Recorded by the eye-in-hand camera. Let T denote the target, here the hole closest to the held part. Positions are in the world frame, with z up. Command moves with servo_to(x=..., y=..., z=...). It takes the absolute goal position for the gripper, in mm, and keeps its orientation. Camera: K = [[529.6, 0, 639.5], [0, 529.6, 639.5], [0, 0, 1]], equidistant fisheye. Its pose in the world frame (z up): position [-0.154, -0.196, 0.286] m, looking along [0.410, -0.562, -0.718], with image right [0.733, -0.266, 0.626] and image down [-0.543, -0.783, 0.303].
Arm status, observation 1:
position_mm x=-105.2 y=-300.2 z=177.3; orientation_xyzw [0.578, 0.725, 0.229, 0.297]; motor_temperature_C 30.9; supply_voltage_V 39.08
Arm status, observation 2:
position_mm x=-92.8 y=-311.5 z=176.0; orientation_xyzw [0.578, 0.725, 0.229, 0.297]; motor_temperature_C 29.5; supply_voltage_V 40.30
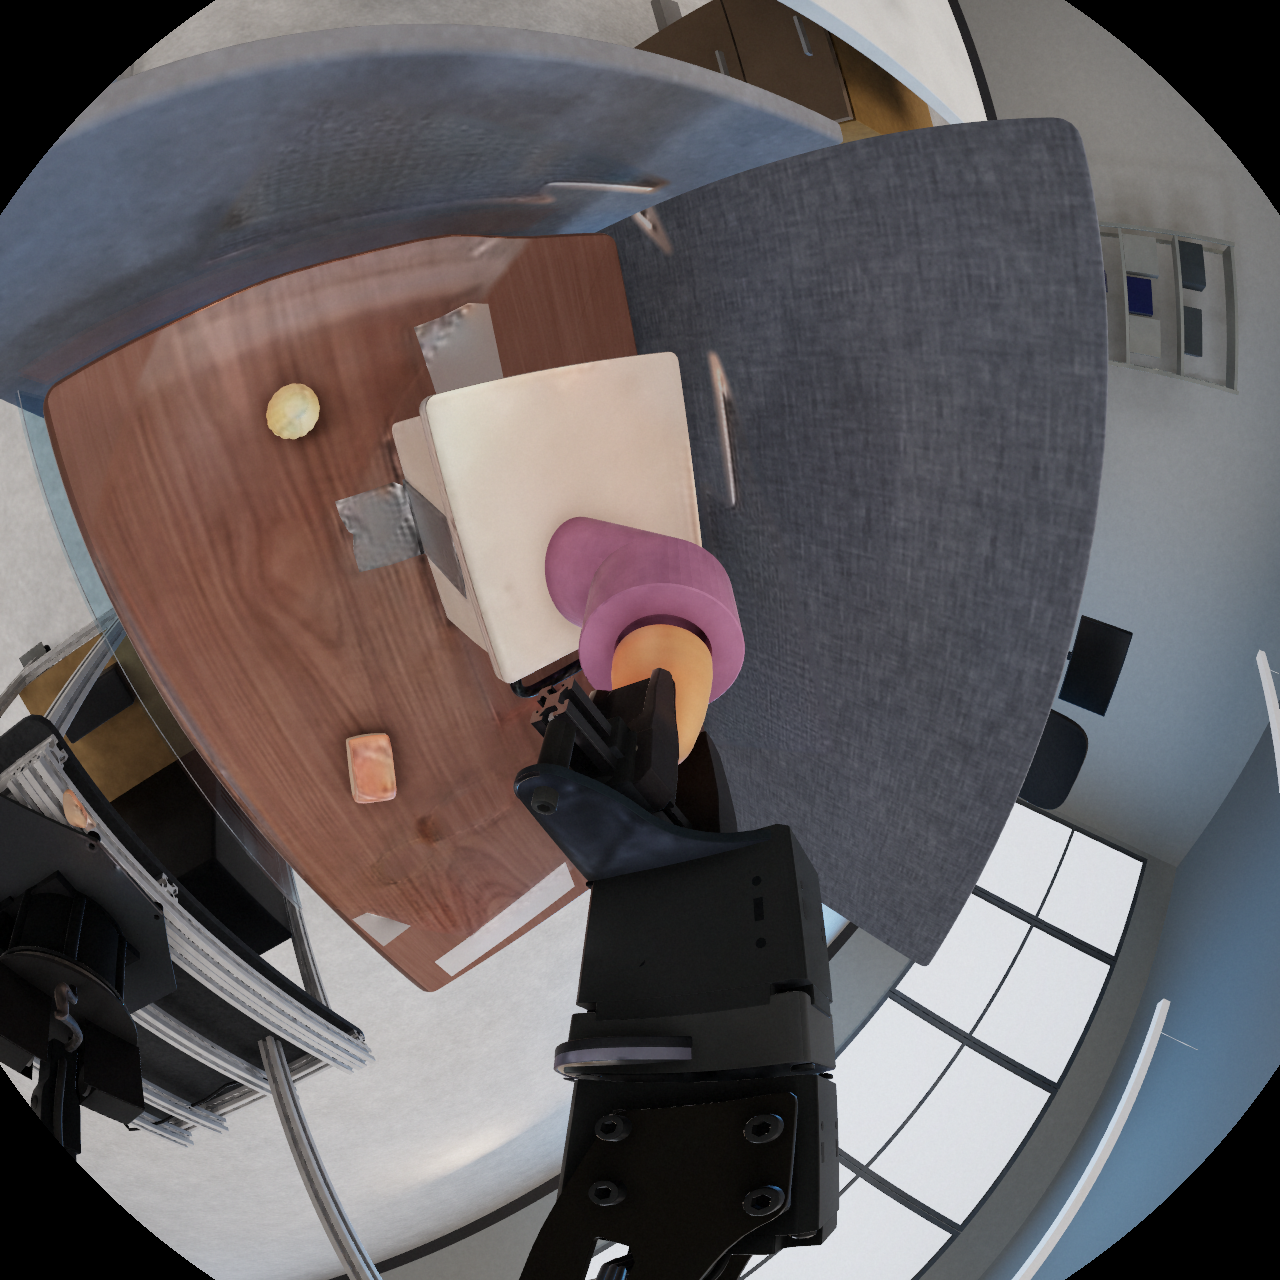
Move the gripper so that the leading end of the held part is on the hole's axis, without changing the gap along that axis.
servo_to(x=-93.1, y=-313.8, z=175.8)
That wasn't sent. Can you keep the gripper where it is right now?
servo_to(x=-92.8, y=-311.5, z=176.0)
